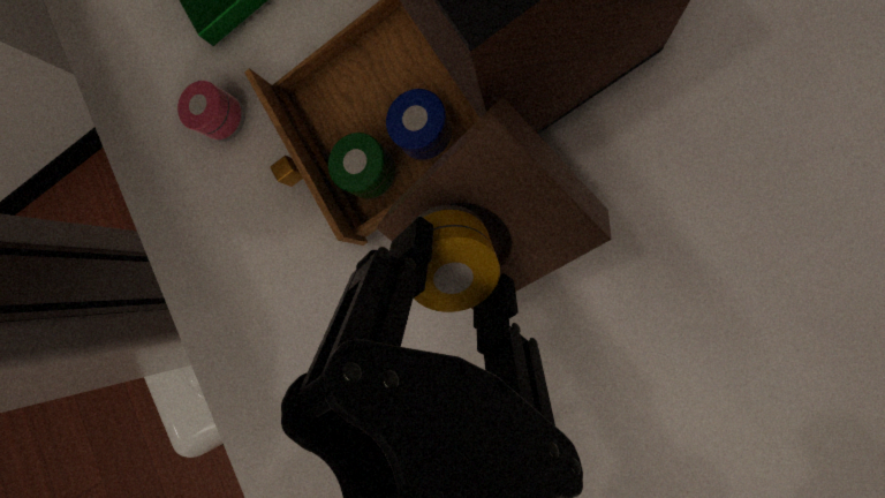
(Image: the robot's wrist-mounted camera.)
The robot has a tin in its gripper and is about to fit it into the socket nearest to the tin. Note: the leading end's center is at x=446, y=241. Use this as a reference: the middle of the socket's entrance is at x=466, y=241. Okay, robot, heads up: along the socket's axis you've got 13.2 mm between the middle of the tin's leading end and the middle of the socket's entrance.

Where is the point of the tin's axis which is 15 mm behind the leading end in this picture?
x=450, y=260
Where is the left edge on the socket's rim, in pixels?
x=425, y=224
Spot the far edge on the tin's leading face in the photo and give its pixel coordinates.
x=436, y=273
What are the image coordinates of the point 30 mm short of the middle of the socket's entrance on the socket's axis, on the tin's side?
x=451, y=282
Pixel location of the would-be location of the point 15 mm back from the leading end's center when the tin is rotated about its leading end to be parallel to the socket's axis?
x=437, y=262
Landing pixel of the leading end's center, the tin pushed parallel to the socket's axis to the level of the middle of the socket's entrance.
x=453, y=225
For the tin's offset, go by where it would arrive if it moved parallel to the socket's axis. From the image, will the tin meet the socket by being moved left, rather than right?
No
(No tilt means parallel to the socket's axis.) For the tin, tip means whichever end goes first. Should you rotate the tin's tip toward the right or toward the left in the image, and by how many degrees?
Toward the right, 19°
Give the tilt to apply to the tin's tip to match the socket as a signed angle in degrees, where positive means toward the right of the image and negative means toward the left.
+19°
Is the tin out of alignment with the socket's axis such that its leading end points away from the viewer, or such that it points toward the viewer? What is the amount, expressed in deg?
11° away
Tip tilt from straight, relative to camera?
11° away from the camera.
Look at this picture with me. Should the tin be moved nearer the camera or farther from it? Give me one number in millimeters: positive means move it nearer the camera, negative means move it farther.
-6 mm
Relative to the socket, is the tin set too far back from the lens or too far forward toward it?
Too far forward toward the lens, 6 mm.
